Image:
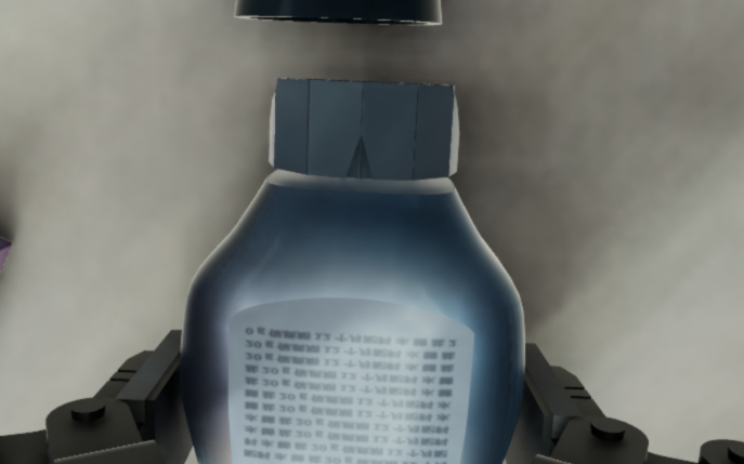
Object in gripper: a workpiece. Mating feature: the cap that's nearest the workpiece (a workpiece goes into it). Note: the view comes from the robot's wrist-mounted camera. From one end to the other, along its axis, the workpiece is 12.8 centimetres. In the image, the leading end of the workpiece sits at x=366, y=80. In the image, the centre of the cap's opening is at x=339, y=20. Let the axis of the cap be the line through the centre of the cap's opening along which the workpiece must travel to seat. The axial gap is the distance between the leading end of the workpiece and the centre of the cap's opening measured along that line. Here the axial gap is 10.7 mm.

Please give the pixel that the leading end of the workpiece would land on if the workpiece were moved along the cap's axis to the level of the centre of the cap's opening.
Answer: x=368, y=20
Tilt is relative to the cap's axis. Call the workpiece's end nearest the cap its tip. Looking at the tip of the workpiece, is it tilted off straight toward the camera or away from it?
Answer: Away
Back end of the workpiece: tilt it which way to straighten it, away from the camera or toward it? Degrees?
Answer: Away from the camera, 3°
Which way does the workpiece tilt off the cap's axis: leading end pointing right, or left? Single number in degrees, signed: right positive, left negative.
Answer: +1
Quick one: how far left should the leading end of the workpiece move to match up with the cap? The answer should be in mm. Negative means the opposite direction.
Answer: +5.4
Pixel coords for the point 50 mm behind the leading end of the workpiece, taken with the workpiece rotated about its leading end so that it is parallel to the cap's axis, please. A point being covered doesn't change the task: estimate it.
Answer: x=358, y=332
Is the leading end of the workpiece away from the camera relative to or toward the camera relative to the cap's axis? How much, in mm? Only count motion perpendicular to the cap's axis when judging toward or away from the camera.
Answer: Unclear from this view: somewhere between 15.0 mm toward and 12.0 mm away. I'd look again from closer, or from another side.
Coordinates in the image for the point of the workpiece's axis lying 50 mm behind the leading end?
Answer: x=353, y=337
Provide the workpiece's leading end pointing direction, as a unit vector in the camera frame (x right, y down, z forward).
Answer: [0.05, -0.98, -0.19]
